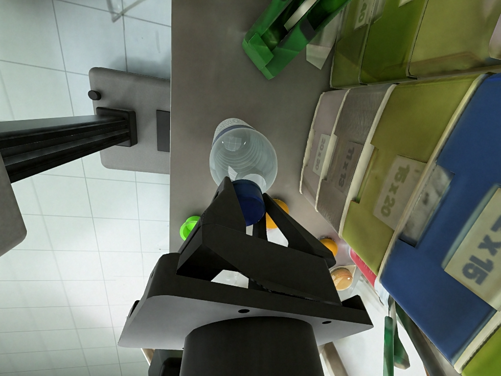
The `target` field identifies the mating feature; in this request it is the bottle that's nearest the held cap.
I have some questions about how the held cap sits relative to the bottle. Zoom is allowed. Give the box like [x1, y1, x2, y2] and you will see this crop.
[200, 150, 300, 250]
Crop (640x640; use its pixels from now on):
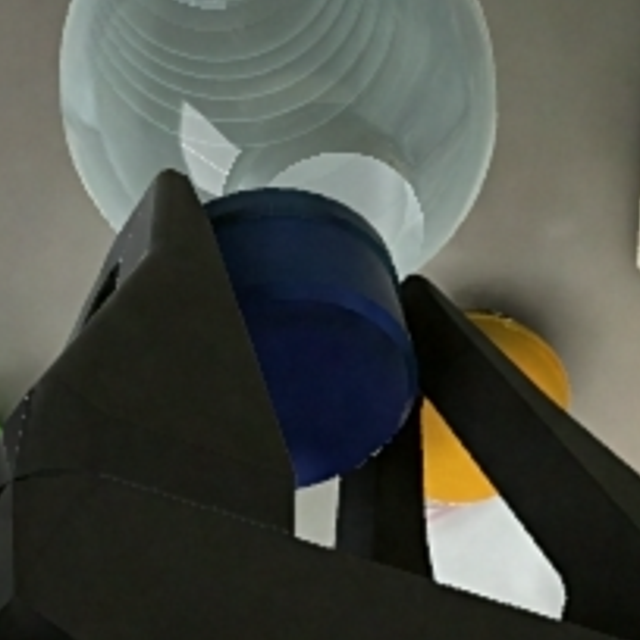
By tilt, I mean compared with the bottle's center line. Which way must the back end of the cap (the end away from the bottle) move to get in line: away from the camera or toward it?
Toward it
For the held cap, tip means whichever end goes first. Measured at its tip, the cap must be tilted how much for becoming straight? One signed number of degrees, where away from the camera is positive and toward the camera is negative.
+10.6°
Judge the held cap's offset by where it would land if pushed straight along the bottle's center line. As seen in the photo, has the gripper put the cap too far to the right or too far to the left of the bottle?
It has put it too far to the left.
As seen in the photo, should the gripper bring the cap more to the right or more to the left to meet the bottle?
It should bring it more to the right.
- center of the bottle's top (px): (336, 236)
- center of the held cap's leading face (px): (265, 300)
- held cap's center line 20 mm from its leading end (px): (283, 400)
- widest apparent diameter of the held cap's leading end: 267 px
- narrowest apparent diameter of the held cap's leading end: 211 px
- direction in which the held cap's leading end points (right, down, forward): [-0.14, -0.56, 0.82]
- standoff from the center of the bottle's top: 16.6 mm
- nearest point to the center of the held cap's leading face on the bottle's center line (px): (354, 284)
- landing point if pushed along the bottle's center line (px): (254, 251)
